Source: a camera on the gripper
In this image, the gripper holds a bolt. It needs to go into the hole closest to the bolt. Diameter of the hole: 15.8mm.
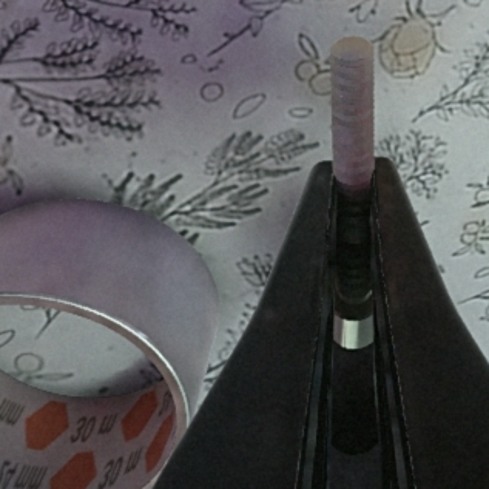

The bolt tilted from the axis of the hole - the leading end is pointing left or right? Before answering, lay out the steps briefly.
Leading end at [355, 313]
50 mm back along its center line: [352, 106]
If it were straight, that would be at [345, 107]
The difference has a component of 7.1 px right
At about 5.27 px/mm, that's 7.1 / 5.27 = 1.3 mm
Its back end leans asin(1.3 / 50) = 1° that way, so its leading end points left
=> Left
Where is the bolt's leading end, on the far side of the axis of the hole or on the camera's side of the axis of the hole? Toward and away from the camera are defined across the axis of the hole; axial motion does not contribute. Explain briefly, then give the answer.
Leading end at [355, 313], hole at [355, 398]
Gap along the axis ≈ 14.5 mm
Pushed straight in, it lands at [357, 364]
Its miss has a component of 33.2 px away from the camera
Scale that way ≈ 6.12 px/mm
Offset = 33.2 / 6.12 = 5.4 mm
=> Far side
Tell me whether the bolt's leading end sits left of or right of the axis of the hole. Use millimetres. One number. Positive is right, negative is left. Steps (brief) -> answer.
Leading end at [355, 313], hole at [355, 398]
Gap along the axis ≈ 14.5 mm
Pushed straight in, it lands at [357, 364]
Its miss has a component of 4.0 px right
Scale that way ≈ 4.69 px/mm
Offset = 4.0 / 4.69 = 0.9 mm
=> 0.9
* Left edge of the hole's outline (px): [316, 403]
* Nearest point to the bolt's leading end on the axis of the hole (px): [352, 344]
